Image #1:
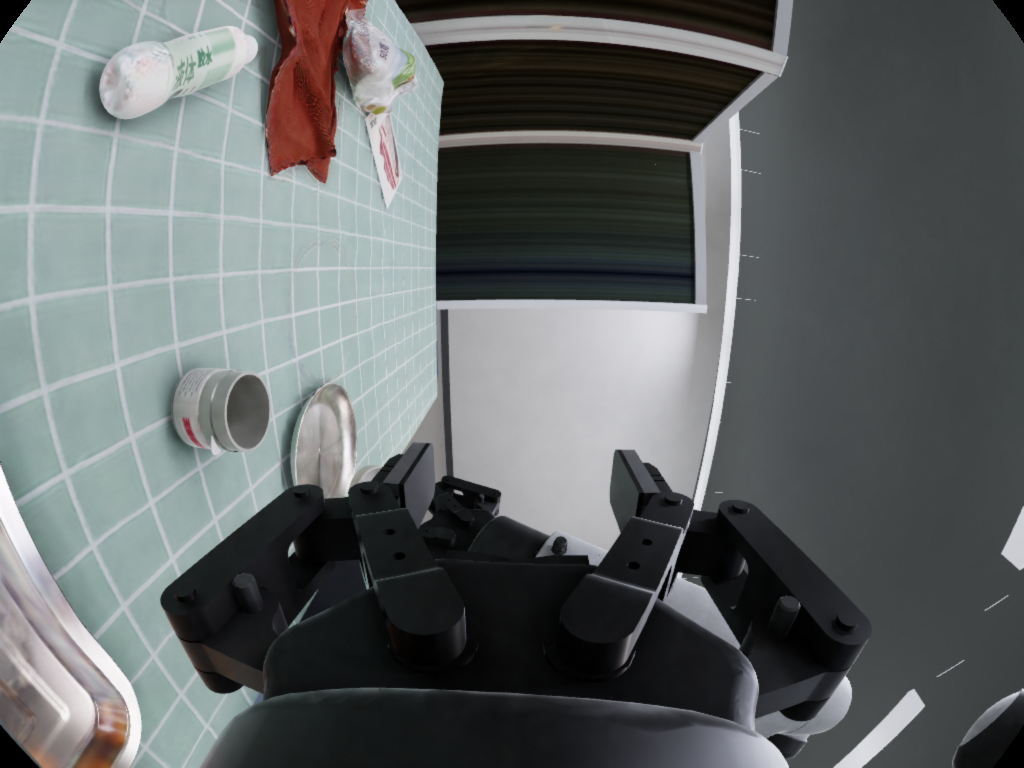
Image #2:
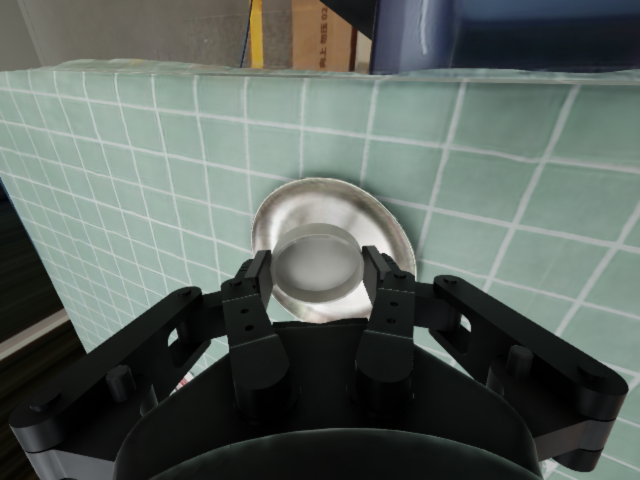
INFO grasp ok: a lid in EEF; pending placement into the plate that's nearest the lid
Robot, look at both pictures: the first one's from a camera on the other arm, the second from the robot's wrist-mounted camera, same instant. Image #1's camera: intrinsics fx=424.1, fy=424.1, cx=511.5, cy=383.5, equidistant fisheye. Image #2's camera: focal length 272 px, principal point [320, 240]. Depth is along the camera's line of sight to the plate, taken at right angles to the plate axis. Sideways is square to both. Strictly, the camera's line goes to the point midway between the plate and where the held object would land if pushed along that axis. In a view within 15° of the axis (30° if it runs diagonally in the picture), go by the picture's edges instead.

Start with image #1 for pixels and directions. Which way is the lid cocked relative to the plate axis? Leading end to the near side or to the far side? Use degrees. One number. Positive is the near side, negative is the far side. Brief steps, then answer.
If it were straight, the lid would be seen about 69° from end-on
It's seen about 42° from end-on
Its rear end leans 69 - 42 = 27° to the near side, so its leading end points to the far side
So: -27
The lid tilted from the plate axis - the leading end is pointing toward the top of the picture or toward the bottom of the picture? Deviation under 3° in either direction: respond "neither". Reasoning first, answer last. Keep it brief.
Leading end at [369, 491]
10 mm back along its center line: [376, 493]
If it were straight, that would be at [379, 492]
The difference has a component of 1.0 px toward the bottom of the picture
At about 1.05 px/mm, that's 1.0 / 1.05 = 1.0 mm
Its rear end leans asin(1.0 / 10) = 6° that way, so its leading end points toward the top of the picture
So: up
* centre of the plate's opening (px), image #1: [330, 454]
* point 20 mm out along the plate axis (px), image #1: [348, 455]
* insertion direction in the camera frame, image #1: [-1.00, -0.03, 0.04]
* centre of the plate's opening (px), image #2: [323, 263]
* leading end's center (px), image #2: [317, 259]
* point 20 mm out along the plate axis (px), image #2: [312, 276]
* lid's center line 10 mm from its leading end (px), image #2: [317, 271]
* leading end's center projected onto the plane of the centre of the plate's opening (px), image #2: [341, 232]
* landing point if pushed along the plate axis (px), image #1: [329, 487]
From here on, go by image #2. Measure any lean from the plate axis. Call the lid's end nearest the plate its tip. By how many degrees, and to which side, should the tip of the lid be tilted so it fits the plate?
28° to the right
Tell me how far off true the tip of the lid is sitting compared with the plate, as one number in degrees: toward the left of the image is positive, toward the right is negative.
28°
